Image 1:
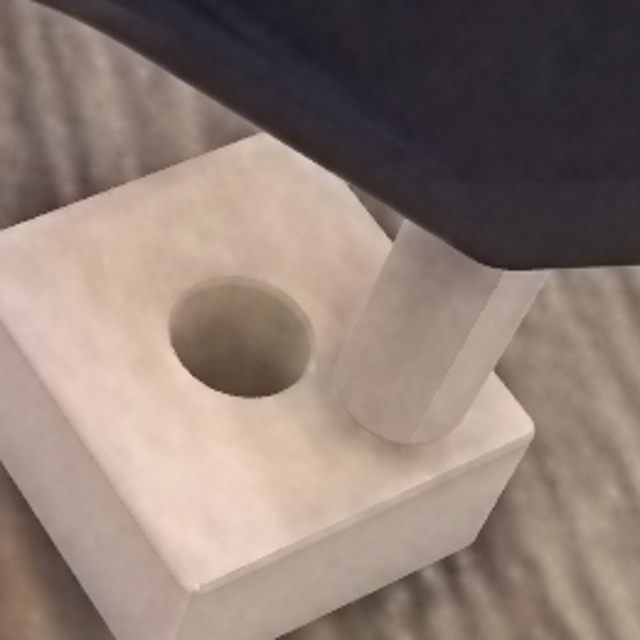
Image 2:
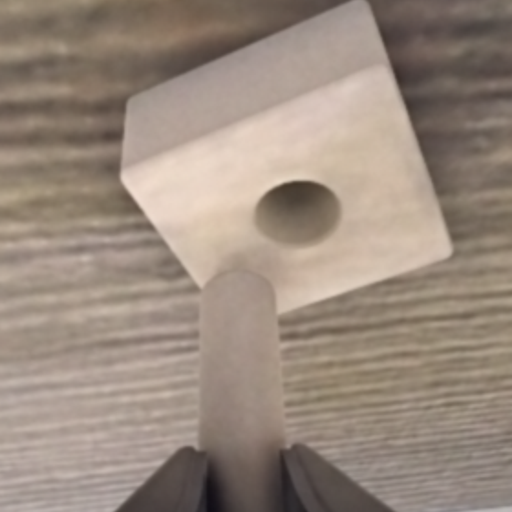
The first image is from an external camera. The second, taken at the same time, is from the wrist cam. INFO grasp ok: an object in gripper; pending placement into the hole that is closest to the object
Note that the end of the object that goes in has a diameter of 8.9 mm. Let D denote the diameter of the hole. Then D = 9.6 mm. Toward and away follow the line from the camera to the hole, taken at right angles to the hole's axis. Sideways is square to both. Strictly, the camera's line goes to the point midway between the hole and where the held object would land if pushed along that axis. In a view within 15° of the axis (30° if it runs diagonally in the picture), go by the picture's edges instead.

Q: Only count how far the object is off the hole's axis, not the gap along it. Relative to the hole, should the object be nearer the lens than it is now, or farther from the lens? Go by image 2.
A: Nearer
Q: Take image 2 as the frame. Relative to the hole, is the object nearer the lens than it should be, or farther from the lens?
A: Farther
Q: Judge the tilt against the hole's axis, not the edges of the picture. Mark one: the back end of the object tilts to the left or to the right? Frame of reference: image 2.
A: left
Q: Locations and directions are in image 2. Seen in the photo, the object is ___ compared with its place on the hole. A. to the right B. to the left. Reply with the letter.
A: B
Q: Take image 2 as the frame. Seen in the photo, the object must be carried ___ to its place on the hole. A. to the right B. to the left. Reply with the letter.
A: A
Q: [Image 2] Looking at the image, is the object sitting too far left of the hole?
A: Yes
